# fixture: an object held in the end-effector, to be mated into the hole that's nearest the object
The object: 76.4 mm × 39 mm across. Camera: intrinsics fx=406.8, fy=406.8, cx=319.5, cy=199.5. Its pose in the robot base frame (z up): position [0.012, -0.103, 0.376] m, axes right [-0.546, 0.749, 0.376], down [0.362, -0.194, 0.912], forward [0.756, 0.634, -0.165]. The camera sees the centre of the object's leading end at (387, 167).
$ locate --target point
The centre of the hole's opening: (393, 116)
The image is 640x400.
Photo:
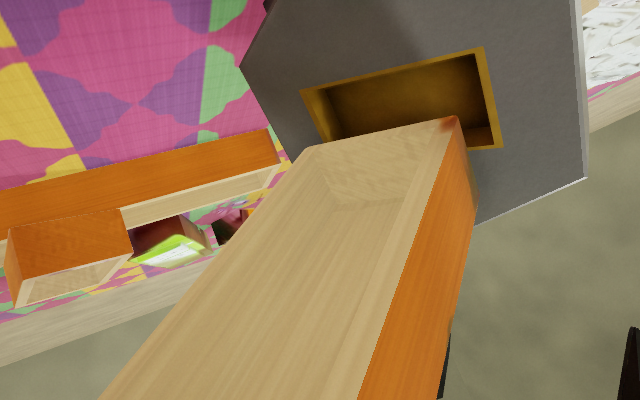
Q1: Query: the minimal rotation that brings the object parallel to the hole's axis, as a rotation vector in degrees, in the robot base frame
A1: [-2, 3, 4]
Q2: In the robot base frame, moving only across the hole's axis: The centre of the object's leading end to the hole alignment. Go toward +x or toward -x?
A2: -x
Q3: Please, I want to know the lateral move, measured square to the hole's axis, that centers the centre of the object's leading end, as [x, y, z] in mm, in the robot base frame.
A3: [-17.1, -8.9, -13.8]
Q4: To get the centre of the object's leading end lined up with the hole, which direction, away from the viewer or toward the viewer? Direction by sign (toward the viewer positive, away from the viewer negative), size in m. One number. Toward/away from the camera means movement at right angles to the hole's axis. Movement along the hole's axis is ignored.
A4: 0.022
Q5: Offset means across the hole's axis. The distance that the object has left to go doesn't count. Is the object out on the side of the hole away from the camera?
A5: Yes
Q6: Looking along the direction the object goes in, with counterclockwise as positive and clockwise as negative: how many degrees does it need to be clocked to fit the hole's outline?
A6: -2°
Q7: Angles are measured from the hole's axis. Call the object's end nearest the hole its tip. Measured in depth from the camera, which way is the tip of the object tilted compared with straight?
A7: Away from the camera
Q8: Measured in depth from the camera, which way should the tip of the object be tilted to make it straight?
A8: Toward the camera
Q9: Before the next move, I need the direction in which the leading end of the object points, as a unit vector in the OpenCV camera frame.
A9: [0.40, -0.60, 0.69]
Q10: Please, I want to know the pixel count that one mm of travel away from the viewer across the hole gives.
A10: 1.9
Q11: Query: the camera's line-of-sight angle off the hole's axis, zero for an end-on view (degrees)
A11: 36
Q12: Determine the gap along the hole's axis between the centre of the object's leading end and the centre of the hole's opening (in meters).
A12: 0.007
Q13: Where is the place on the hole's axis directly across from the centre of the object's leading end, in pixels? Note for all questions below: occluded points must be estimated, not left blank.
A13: (388, 125)
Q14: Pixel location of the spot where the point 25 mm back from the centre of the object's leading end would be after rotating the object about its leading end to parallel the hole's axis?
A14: (369, 202)
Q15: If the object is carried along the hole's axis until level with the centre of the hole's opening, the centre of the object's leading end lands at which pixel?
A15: (392, 158)
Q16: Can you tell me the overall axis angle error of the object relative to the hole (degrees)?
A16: 5
